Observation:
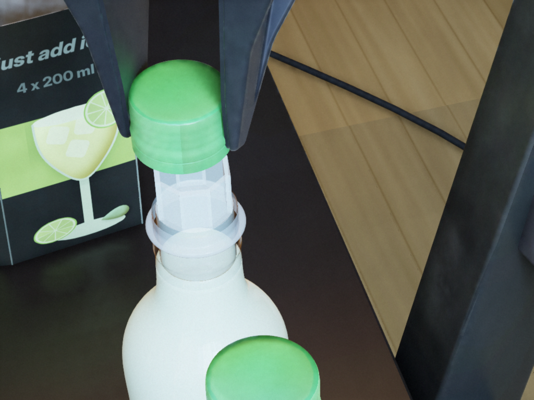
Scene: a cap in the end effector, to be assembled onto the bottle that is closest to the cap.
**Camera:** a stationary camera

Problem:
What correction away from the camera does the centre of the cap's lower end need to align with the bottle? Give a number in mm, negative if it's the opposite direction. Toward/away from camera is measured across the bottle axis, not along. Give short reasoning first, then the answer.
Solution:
Lower end at [182, 139], bottle at [191, 169]
Gap along the axis ≈ 7.0 mm
Pushed straight on, it lands at [184, 160]
Its miss has a component of 9.1 px away from the camera
Scale that way ≈ 2.56 px/mm
Offset = 9.1 / 2.56 = 3.6 mm
Answer: -3.6
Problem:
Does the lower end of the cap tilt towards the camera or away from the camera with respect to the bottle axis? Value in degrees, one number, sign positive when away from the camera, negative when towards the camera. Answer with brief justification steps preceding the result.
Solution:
If it were straight, the cap would be seen about 50° from end-on
It's seen about 47° from end-on
Its rear end leans 50 - 47 = 3° towards the camera, so its lower end points away from the camera
Answer: 3
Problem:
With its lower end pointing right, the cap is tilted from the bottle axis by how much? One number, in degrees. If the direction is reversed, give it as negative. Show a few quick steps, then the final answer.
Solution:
Lower end at [182, 139]
10 mm back along its center line: [180, 110]
If it were straight, that would be at [179, 108]
The difference has a component of 0.3 px right
At about 4.03 px/mm, that's 0.3 / 4.03 = 0.1 mm
Its rear end leans asin(0.1 / 10) = 1° that way, so its lower end points left
Answer: -1
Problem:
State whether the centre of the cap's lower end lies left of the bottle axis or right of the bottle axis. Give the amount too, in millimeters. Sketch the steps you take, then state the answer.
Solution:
Lower end at [182, 139], bottle at [191, 169]
Gap along the axis ≈ 7.0 mm
Pushed straight on, it lands at [184, 160]
Its miss has a component of 6.4 px left
Scale that way ≈ 3.92 px/mm
Offset = 6.4 / 3.92 = 1.6 mm
Answer: Left, 1.6 mm
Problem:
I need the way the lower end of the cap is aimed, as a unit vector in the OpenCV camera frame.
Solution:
[0.02, 0.70, 0.71]
